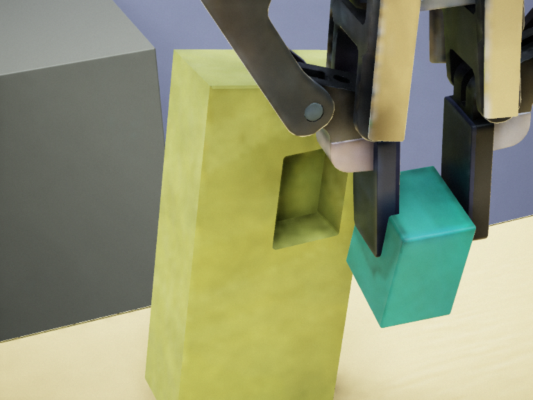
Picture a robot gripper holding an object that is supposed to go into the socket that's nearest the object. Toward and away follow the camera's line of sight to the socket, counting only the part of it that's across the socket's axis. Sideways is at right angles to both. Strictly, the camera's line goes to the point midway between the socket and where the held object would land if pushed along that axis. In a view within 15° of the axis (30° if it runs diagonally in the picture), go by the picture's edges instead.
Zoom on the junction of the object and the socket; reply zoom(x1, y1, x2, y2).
zoom(223, 40, 533, 350)
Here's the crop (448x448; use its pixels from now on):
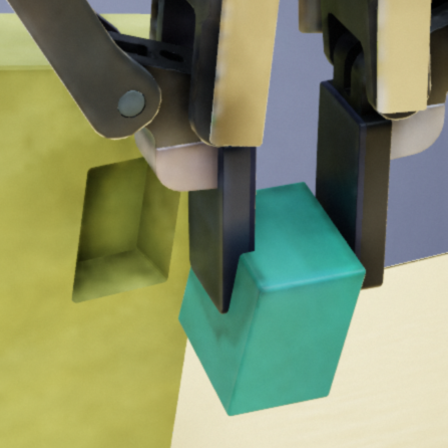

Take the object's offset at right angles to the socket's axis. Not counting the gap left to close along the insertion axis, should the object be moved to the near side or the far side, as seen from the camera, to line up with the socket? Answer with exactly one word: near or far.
near

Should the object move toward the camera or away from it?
toward

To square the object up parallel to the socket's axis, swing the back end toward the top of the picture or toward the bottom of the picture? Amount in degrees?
up, 10°

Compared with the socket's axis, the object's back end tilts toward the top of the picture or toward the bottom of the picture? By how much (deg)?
down, 10°
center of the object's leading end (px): [239, 250]
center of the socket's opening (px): [128, 226]
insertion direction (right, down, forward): [-0.36, -0.40, 0.85]
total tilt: 11°
